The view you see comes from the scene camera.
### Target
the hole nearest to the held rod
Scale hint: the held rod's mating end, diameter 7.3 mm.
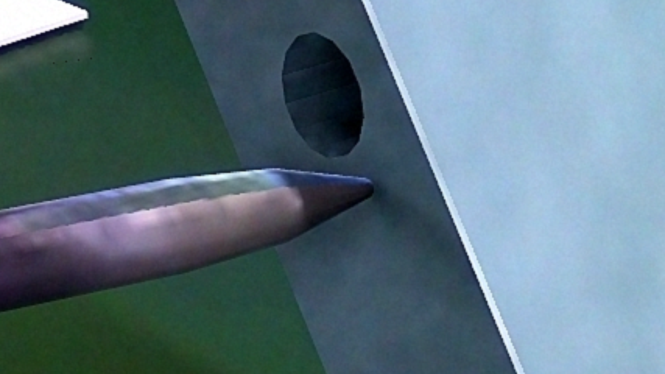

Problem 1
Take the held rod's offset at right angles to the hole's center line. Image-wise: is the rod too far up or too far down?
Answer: Too far down
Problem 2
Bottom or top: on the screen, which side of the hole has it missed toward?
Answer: bottom
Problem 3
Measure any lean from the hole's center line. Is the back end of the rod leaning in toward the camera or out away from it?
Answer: toward
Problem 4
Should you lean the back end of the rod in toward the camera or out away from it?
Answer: away
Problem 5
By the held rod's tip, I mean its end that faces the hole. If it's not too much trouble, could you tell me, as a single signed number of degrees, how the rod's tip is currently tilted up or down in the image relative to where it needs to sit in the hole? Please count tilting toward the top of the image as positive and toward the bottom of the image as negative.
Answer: -5°
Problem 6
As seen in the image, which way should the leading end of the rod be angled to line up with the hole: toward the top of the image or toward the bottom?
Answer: top
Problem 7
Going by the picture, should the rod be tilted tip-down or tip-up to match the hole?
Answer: tip-up
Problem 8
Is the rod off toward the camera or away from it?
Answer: toward
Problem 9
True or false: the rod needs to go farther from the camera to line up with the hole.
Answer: True
